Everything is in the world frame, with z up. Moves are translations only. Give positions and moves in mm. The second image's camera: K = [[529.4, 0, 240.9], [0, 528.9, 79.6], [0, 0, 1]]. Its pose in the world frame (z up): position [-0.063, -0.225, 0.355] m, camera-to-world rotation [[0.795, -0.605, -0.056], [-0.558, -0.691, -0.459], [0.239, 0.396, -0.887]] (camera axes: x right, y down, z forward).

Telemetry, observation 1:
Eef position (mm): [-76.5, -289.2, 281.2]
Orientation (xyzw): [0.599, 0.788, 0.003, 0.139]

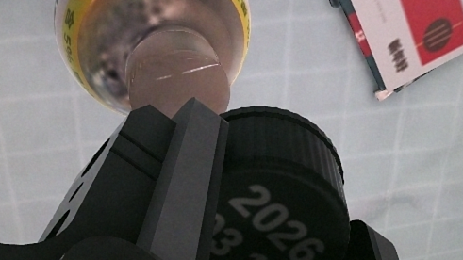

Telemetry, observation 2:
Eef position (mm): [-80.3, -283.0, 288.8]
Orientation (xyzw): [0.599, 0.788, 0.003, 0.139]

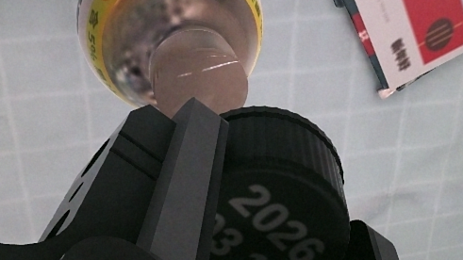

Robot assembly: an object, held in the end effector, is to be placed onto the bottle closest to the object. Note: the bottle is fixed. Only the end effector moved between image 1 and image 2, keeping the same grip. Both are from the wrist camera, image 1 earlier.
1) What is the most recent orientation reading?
[0.599, 0.788, 0.003, 0.139]
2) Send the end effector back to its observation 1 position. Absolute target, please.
[-76.5, -289.2, 281.2]
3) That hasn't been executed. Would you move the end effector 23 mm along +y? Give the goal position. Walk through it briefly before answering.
Now at [-80.3, -283.0, 288.8]
Move by [0.0, 23.0, 0.0]
x: -80.3 + 0.0 = -80.3
y: -283.0 + 23.0 = -260.0
z: 288.8 + 0.0 = 288.8
Answer: [-80.3, -260.0, 288.8]
